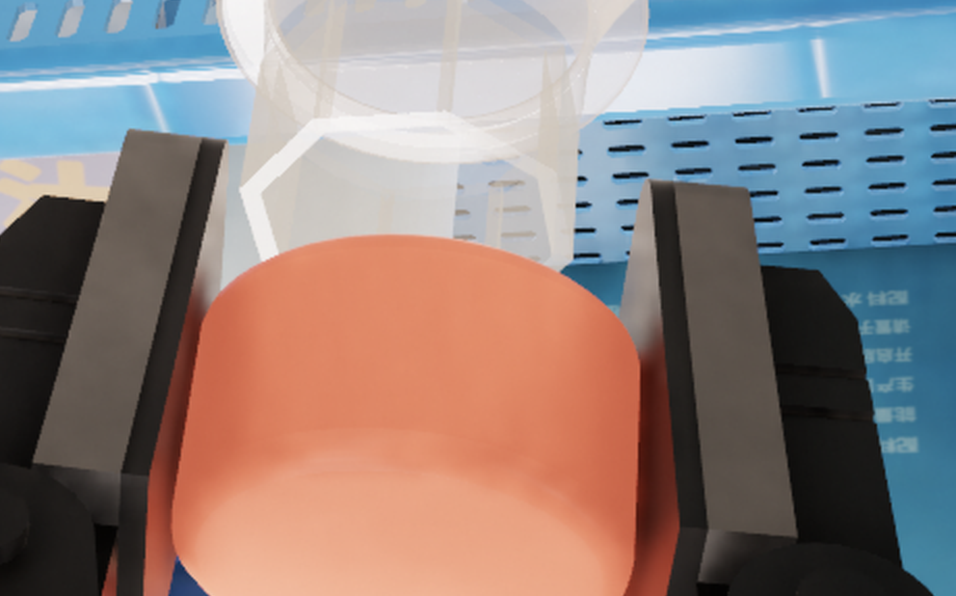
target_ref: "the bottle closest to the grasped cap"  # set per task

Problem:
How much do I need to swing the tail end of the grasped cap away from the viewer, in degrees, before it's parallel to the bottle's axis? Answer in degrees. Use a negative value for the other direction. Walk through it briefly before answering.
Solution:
If it were straight, the grasped cap would be seen about 51° from end-on
It's seen about 58° from end-on
Its tail end leans 58 - 51 = 7° away from the viewer, so its leading end points toward the viewer
Answer: -7
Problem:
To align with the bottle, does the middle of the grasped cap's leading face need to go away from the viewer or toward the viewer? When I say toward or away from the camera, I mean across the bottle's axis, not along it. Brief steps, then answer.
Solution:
Leading end at [420, 347], bottle at [407, 226]
Gap along the axis ≈ 13.4 mm
Pushed straight on, it lands at [433, 198]
Its miss has a component of 30.4 px toward the viewer
Scale that way ≈ 9.45 px/mm
Offset = 30.4 / 9.45 = 3.2 mm
Answer: Away
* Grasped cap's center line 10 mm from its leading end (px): [407, 478]
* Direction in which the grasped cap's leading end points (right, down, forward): [0.10, -0.81, 0.58]
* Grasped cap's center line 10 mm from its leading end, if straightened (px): [409, 468]
